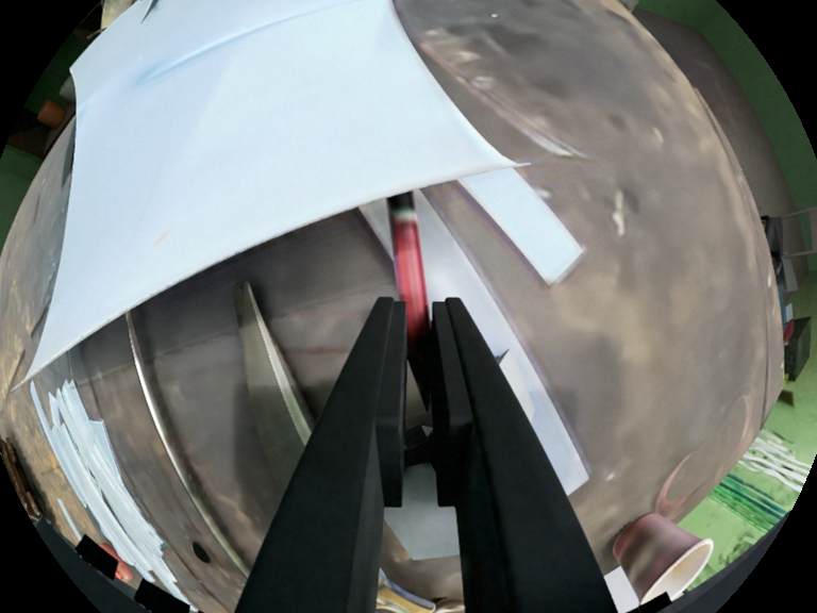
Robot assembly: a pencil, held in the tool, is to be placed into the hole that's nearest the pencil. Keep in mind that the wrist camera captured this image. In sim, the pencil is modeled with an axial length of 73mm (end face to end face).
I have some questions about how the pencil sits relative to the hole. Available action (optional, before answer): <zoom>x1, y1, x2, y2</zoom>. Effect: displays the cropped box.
<zoom>320, 290, 510, 480</zoom>
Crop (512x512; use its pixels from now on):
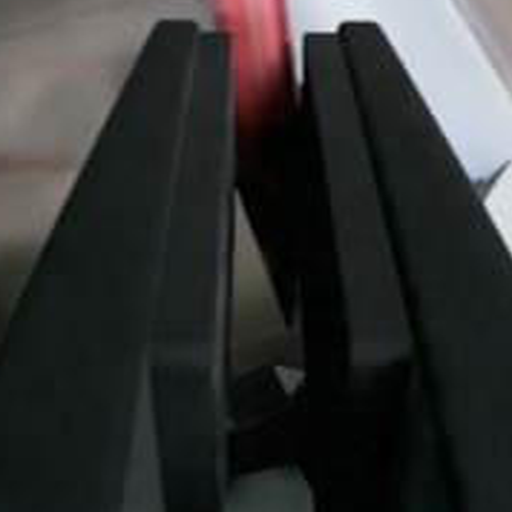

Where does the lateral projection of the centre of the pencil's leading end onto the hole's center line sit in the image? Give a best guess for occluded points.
[235, 384]

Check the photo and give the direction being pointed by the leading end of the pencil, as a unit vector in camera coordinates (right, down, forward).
[0.13, 0.99, 0.04]

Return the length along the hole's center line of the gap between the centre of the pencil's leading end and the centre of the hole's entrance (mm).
1.6 mm

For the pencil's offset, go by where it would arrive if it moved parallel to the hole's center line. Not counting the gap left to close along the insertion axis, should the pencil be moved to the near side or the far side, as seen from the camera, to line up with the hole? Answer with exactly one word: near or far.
near

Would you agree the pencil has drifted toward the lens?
No

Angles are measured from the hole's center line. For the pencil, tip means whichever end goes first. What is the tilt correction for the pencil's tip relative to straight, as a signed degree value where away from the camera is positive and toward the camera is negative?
-7°

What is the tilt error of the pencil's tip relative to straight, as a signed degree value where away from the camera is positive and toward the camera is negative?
+7°

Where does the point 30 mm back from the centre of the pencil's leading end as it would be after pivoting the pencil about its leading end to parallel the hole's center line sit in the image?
[160, 53]

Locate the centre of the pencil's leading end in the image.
[289, 327]

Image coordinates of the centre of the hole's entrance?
[243, 399]

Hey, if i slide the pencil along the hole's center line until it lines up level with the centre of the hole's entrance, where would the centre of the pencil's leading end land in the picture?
[296, 341]

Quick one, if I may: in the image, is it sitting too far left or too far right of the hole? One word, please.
right

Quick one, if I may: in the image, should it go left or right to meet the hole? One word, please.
left
